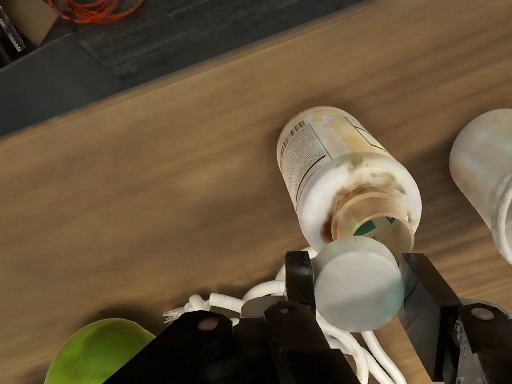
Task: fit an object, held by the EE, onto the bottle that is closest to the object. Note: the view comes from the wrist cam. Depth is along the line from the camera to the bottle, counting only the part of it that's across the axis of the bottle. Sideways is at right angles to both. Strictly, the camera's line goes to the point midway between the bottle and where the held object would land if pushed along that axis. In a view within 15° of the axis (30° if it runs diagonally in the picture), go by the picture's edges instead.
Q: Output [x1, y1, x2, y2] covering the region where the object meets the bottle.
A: [280, 180, 470, 370]
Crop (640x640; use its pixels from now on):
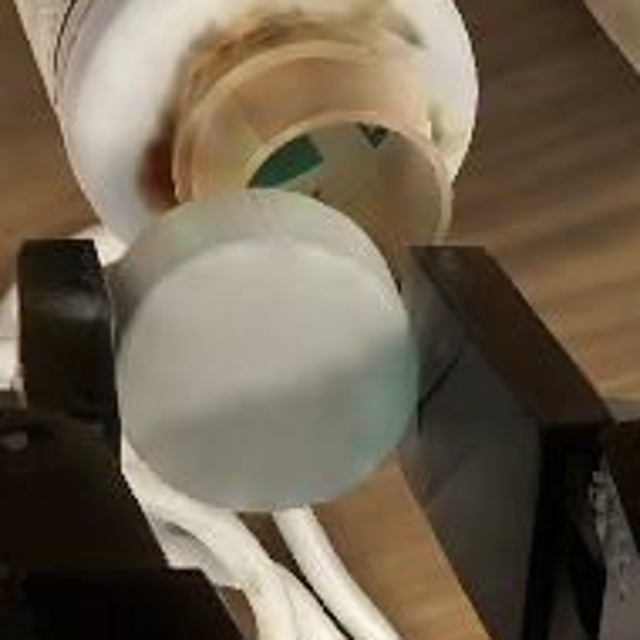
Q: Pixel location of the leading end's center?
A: [247, 323]
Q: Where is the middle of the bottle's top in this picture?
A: [339, 217]
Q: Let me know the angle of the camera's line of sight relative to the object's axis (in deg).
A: 27 degrees
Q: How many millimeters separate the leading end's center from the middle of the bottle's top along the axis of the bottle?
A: 3.2 mm
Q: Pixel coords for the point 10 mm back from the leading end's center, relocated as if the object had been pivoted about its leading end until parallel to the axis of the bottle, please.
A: [275, 385]
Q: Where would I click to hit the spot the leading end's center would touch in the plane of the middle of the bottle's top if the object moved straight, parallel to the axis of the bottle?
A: [238, 305]
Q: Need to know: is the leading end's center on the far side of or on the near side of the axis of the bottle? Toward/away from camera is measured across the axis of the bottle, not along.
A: Far side
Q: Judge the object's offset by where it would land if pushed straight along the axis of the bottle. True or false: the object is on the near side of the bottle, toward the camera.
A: False
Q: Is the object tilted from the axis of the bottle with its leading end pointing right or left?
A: Right
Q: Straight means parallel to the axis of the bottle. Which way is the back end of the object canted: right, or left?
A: It's canted left.
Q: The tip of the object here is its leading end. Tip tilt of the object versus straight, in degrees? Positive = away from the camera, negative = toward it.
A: +8°
